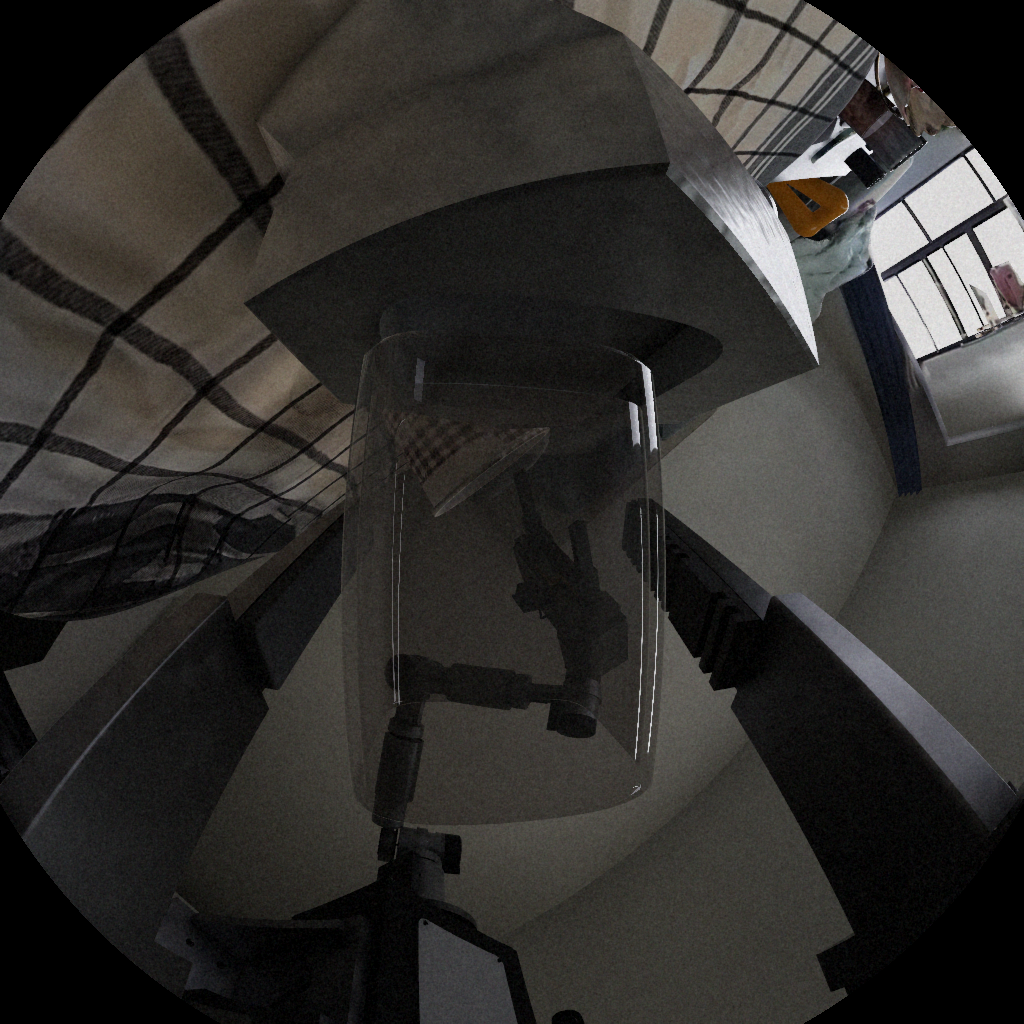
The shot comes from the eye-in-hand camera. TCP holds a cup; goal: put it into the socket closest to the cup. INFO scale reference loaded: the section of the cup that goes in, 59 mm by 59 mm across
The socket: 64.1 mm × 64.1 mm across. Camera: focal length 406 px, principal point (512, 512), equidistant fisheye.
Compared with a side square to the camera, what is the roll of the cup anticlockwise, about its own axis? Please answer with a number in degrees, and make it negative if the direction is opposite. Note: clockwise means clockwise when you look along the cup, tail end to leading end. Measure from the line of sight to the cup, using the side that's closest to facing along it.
-7
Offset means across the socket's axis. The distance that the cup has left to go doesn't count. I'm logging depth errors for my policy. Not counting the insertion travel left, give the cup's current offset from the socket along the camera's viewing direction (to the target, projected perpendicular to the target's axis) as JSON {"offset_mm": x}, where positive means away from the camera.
{"offset_mm": 7.0}
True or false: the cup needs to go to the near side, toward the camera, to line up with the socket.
True
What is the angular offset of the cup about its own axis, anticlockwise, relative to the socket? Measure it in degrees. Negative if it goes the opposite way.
-1
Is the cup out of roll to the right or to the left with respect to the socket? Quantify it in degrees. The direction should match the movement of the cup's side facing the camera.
Right, 1 degree
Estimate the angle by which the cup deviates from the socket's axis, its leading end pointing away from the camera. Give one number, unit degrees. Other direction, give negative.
4
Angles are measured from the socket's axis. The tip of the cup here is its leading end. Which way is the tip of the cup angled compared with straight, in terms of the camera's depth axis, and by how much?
Away from the camera, 4°
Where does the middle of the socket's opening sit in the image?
(539, 373)
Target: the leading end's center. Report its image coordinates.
(500, 390)
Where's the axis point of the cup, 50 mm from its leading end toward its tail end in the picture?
(496, 608)
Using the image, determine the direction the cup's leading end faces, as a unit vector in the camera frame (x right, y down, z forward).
[0.01, -1.00, 0.08]
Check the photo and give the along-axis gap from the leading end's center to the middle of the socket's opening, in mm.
1.9 mm
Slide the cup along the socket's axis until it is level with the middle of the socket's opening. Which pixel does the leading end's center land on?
(500, 382)
